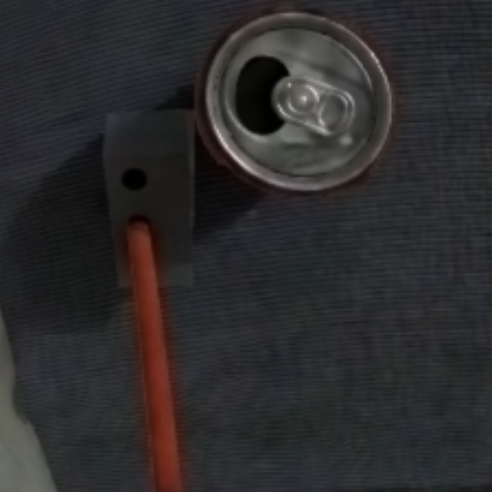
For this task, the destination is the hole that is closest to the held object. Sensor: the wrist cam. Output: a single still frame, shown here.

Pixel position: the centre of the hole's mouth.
(138, 225)
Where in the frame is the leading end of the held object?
(137, 227)
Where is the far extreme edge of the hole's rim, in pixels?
(138, 235)
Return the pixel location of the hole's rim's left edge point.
(126, 224)
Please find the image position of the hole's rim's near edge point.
(138, 215)
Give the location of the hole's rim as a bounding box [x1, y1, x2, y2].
[126, 215, 151, 235]
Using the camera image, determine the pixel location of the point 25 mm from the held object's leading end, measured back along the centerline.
(143, 274)
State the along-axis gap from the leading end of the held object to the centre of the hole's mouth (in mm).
7.9
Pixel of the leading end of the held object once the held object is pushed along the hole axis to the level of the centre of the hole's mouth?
(137, 216)
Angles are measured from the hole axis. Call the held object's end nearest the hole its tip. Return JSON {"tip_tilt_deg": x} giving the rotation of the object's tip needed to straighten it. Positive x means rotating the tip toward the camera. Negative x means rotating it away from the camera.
{"tip_tilt_deg": -9}
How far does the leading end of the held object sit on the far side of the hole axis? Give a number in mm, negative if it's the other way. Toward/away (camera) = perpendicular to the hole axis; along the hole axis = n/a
-4.4
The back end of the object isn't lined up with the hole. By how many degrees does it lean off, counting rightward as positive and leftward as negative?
+6°
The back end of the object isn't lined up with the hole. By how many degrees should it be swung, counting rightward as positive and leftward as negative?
-6°
